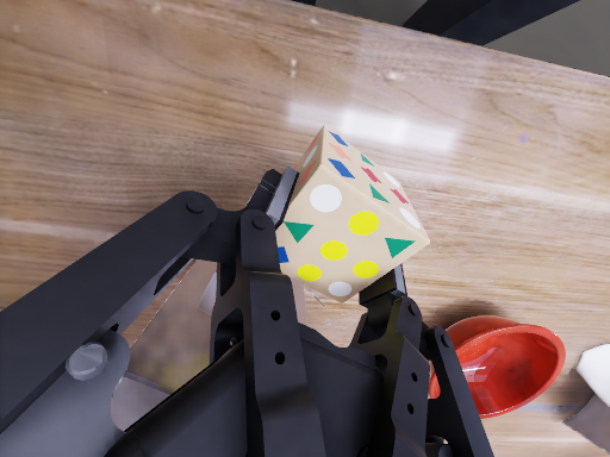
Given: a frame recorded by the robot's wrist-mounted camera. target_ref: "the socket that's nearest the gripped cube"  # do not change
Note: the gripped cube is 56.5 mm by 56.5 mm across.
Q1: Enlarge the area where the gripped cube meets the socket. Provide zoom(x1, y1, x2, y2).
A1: zoom(120, 170, 400, 450)
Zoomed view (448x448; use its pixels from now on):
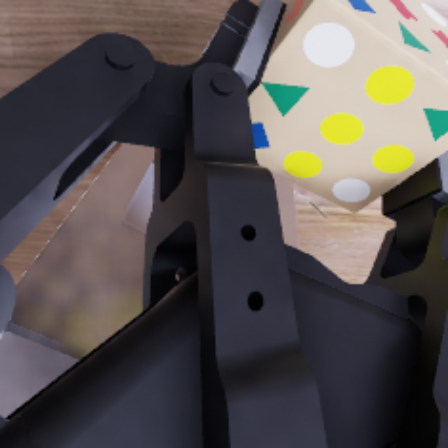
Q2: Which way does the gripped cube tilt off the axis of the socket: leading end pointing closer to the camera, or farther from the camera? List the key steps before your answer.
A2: If it were straight, the gripped cube would be seen about 72° from end-on
It's seen about 54° from end-on
Its rear end leans 72 - 54 = 18° closer to the camera, so its leading end points farther from the camera
Final answer: Farther
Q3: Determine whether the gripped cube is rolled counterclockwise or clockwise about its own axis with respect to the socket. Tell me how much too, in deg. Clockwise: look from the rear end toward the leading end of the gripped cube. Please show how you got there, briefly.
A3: Across its leading end, its midline runs from (228, 83) to (352, 154)
Matched to the socket, that would run from (229, 81) to (352, 156)
So it's rolled about 3° counterclockwise
Final answer: Counterclockwise, 3 deg
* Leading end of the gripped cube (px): (293, 121)
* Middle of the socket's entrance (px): (216, 204)
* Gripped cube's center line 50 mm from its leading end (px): (386, 24)
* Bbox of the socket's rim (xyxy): [120, 128, 275, 303]
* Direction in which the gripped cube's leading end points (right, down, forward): [-0.56, 0.63, 0.54]
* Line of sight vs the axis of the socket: 55 deg
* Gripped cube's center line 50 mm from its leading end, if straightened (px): (387, 18)
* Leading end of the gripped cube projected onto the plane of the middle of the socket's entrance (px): (217, 204)
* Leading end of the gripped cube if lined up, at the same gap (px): (292, 120)
